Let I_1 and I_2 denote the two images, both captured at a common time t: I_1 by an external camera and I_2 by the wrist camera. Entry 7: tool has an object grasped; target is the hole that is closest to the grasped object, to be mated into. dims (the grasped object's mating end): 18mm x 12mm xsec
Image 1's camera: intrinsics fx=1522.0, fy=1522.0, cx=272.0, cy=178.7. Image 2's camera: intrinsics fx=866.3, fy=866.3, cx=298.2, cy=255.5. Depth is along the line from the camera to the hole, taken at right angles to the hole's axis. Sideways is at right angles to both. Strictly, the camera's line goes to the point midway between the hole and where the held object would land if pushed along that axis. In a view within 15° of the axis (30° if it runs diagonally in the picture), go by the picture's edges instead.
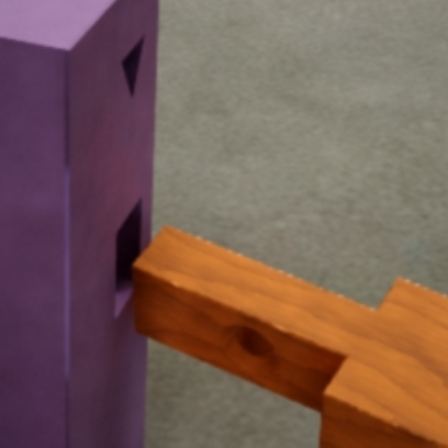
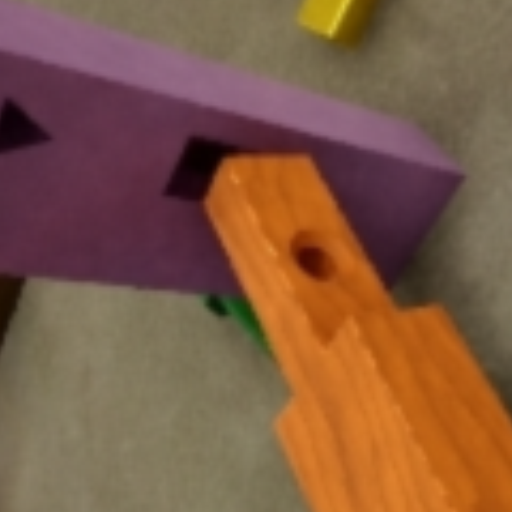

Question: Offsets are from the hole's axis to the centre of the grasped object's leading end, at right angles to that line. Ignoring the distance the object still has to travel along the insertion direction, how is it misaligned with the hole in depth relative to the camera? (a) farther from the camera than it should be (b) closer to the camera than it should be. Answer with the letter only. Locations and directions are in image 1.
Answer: a
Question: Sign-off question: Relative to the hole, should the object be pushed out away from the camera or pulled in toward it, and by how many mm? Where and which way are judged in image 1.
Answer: In toward the camera, 5.2 mm
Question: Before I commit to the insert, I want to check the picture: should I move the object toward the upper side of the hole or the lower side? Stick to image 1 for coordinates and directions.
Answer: Move it toward the upper side in the picture.
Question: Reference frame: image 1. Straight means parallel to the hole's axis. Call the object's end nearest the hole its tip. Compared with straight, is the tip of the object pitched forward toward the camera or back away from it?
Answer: The tip is pitched back away from the camera.
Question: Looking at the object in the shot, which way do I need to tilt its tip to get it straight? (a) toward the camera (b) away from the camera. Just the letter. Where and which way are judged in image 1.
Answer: a
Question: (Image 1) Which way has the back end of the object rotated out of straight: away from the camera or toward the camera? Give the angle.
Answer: Toward the camera, 6.9°
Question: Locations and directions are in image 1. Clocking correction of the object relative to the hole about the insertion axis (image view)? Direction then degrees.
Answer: CW 12.1 deg
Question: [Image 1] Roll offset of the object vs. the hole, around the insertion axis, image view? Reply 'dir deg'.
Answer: ccw 12.1
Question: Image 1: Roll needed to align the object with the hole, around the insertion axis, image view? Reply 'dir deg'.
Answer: cw 12.1
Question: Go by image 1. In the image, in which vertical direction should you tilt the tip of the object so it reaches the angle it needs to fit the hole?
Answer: Down
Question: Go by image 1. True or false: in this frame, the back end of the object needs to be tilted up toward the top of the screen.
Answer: True
